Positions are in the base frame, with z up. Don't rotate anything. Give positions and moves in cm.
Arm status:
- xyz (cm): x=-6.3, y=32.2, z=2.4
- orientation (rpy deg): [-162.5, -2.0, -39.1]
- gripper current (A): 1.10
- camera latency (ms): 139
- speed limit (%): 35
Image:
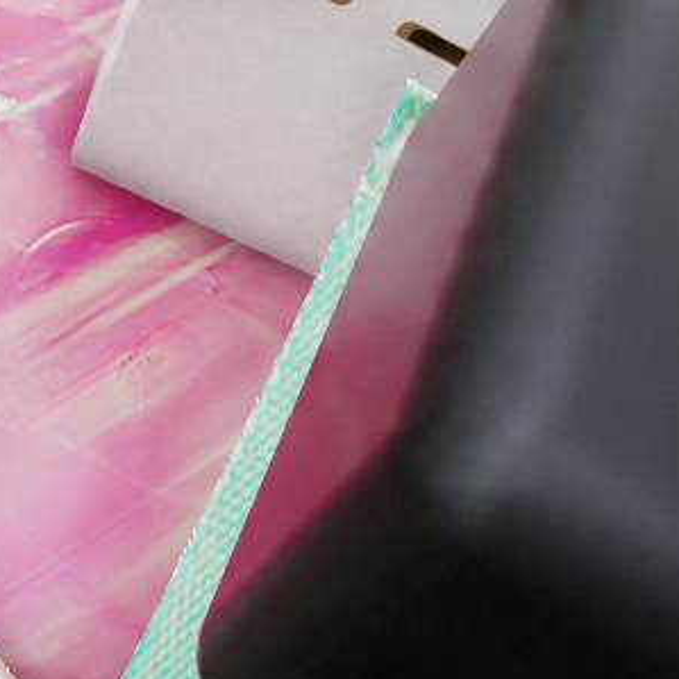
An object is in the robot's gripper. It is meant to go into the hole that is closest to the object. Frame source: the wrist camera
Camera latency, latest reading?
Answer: 139 ms

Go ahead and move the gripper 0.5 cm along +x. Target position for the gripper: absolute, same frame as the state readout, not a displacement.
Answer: x=-5.8, y=32.2, z=2.4
